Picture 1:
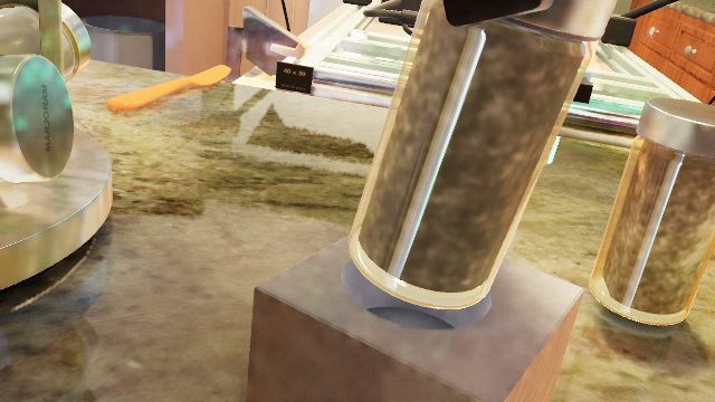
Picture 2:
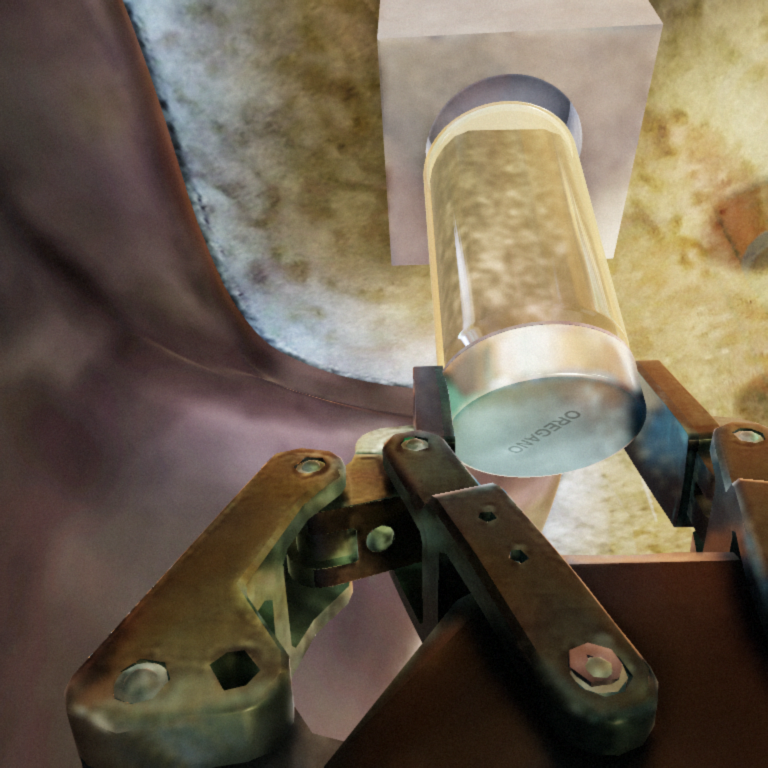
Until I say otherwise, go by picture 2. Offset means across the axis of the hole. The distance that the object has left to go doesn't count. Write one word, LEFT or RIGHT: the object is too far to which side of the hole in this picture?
LEFT
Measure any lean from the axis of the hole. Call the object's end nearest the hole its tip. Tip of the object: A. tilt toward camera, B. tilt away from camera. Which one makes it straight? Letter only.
B
